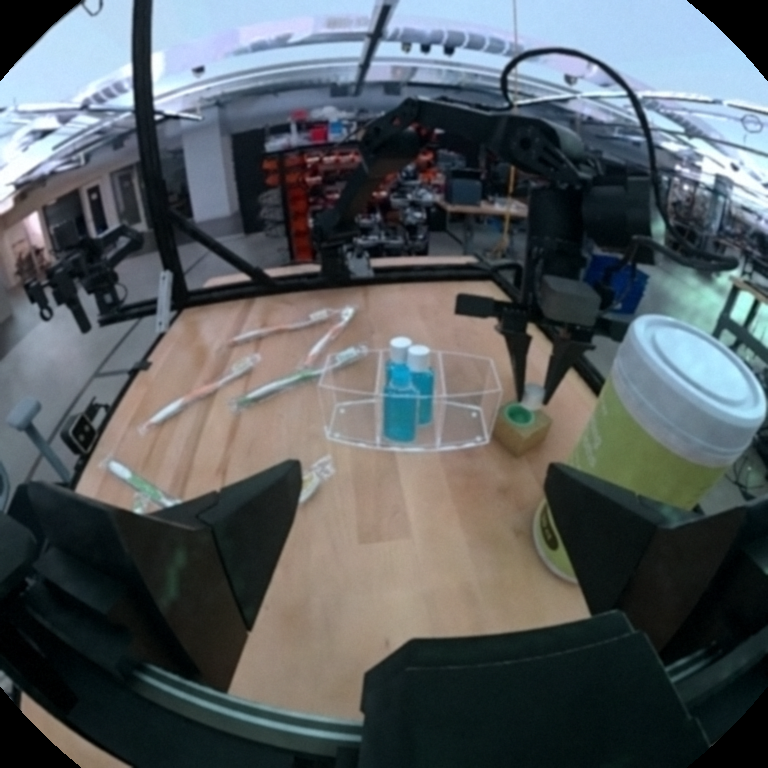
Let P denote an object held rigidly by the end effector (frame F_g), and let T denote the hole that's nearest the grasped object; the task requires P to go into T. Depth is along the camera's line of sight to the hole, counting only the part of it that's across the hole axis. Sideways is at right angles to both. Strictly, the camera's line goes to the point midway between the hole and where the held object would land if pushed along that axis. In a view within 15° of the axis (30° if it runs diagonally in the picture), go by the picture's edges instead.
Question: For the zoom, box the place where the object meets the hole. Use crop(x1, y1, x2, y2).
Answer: crop(460, 370, 560, 470)
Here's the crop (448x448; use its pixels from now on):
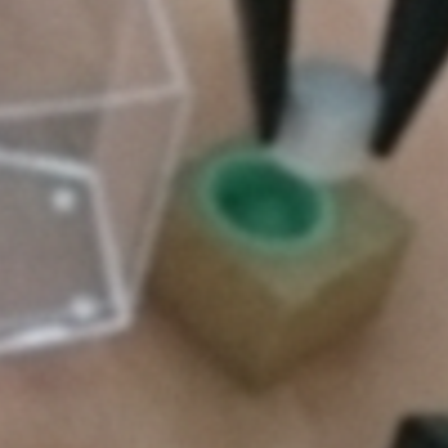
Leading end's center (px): (314, 147)
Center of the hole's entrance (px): (266, 199)
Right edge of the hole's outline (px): (320, 218)
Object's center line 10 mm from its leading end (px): (325, 114)
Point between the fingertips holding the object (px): (322, 146)
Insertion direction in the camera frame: [0.02, 0.78, 0.63]
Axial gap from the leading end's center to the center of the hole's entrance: 27.5 mm
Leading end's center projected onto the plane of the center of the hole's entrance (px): (284, 232)
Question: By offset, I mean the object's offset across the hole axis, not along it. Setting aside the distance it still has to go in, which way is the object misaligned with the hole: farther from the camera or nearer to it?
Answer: Nearer
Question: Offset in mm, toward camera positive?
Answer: 9.2 mm
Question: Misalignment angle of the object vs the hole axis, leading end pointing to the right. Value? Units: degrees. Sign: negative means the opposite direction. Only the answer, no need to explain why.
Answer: 0
